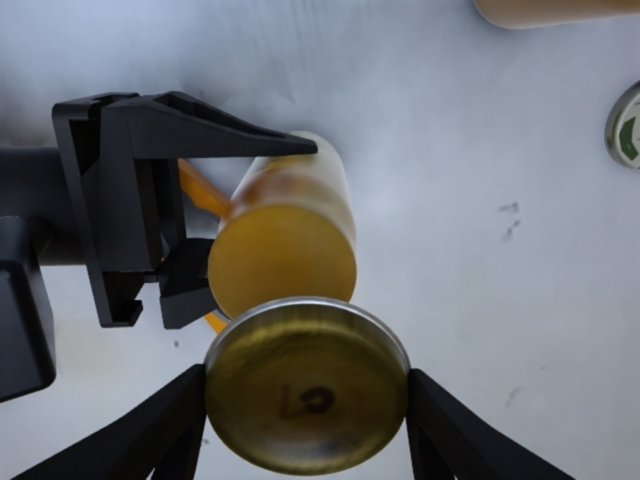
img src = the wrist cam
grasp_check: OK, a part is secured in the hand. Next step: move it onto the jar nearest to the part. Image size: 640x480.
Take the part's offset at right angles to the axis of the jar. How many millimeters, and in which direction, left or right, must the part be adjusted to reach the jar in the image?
10.9 mm, left
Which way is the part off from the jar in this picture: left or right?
right
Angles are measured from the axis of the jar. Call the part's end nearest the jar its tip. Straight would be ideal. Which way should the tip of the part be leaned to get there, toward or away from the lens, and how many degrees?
Toward the lens, 2°
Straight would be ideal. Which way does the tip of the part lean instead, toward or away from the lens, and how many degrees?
Away from the lens, 2°
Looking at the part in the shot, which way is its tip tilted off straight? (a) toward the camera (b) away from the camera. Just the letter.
b
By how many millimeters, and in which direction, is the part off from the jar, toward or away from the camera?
14.0 mm away from the camera
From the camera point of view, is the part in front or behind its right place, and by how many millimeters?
Behind, 14.0 mm
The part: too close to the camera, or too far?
Too far
